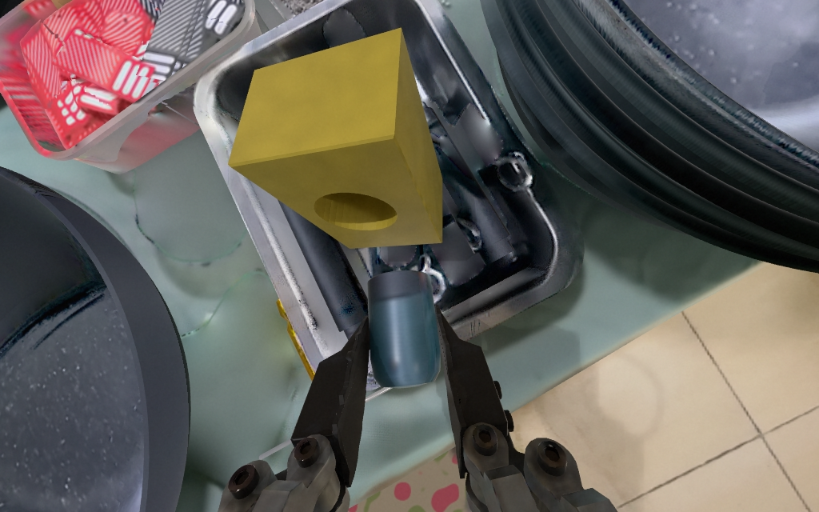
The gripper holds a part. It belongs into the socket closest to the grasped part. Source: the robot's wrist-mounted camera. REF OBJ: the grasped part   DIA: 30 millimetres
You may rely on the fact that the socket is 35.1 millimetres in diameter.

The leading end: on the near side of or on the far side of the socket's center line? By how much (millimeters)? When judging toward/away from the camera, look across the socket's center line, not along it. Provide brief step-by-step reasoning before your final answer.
Leading end at (399, 280), socket at (356, 214)
Gap along the axis ≈ 24.0 mm
Pushed straight in, it lands at (401, 233)
Its miss has a component of 15.1 px to the far side
Scale that way ≈ 0.87 px/mm
Offset = 15.1 / 0.87 = 17.4 mm
Answer: 17.4 mm to the far side
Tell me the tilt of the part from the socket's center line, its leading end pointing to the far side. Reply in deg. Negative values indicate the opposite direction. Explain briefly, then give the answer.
If it were straight, the part would be seen about 78° from end-on
It's seen about 74° from end-on
Its rear end leans 78 - 74 = 4° to the near side, so its leading end points to the far side
Answer: 4
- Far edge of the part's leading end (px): (396, 288)
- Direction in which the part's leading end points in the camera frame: [-0.10, -0.93, 0.36]
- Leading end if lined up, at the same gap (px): (350, 268)
